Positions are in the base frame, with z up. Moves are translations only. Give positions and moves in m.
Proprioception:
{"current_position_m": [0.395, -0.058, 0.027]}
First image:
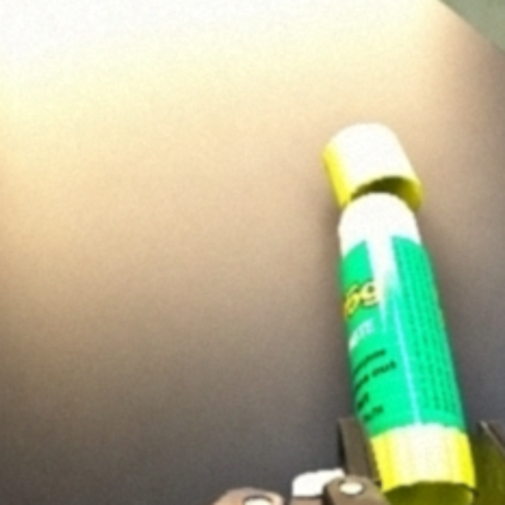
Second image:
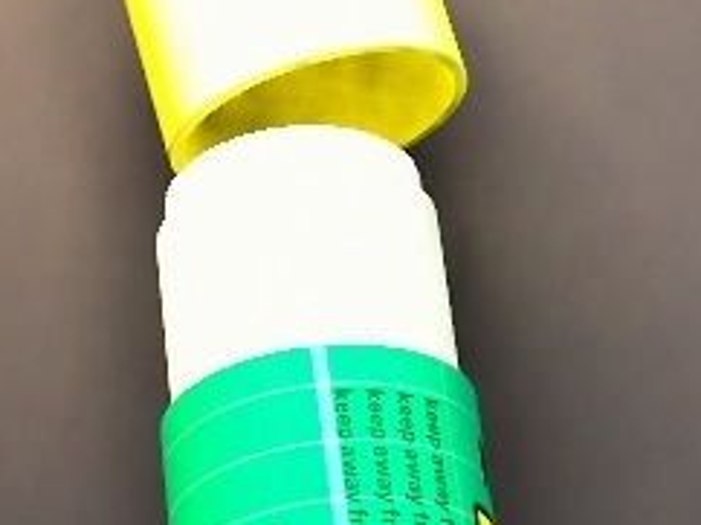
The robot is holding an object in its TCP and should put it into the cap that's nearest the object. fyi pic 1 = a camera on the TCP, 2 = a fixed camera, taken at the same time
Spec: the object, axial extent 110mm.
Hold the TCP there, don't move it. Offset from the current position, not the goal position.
[0.000, 0.000, 0.000]
